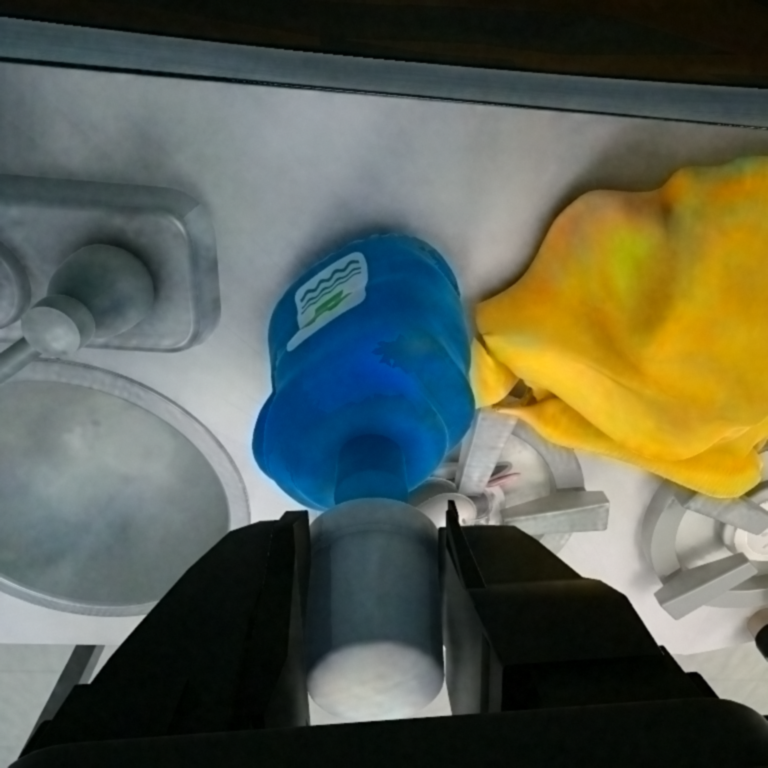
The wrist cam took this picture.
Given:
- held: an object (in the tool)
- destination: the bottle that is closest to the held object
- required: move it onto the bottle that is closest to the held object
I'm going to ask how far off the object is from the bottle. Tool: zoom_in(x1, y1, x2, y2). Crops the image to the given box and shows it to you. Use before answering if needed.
zoom_in(150, 368, 550, 768)
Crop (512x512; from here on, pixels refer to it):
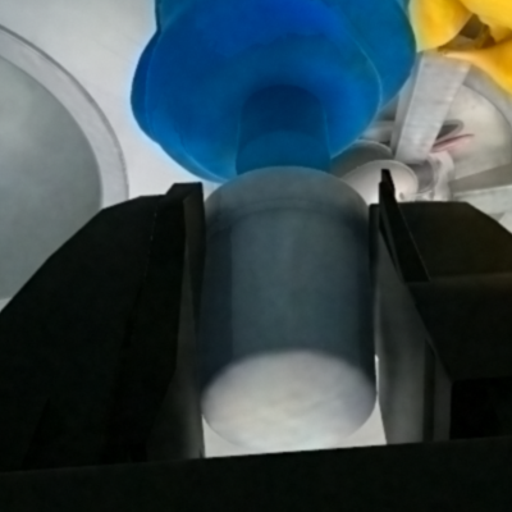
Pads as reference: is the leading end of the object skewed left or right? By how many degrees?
Right, 1°
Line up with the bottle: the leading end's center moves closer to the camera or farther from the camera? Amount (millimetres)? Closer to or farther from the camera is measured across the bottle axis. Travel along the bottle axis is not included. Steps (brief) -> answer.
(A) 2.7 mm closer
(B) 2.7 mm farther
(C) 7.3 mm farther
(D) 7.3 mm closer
Leading end at (283, 233), bottle at (283, 168)
Gap along the axis ≈ 16.1 mm
Pushed straight on, it lands at (281, 155)
Its miss has a component of 13.0 px closer to the camera
Scale that way ≈ 4.81 px/mm
Offset = 13.0 / 4.81 = 2.7 mm
So: B
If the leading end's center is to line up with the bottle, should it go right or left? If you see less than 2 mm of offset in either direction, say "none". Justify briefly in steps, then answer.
Leading end at (283, 233), bottle at (283, 168)
Gap along the axis ≈ 16.1 mm
Pushed straight on, it lands at (281, 155)
Its miss has a component of 1.2 px left
Scale that way ≈ 6.29 px/mm
Offset = 1.2 / 6.29 = 0.2 mm
So: none
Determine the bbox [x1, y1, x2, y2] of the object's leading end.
[192, 163, 374, 295]
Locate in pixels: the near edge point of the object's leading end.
(281, 163)
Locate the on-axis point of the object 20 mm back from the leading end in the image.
(287, 371)
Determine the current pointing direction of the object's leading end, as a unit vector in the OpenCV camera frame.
[-0.04, -0.48, 0.88]
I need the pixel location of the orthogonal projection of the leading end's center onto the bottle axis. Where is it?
(285, 247)
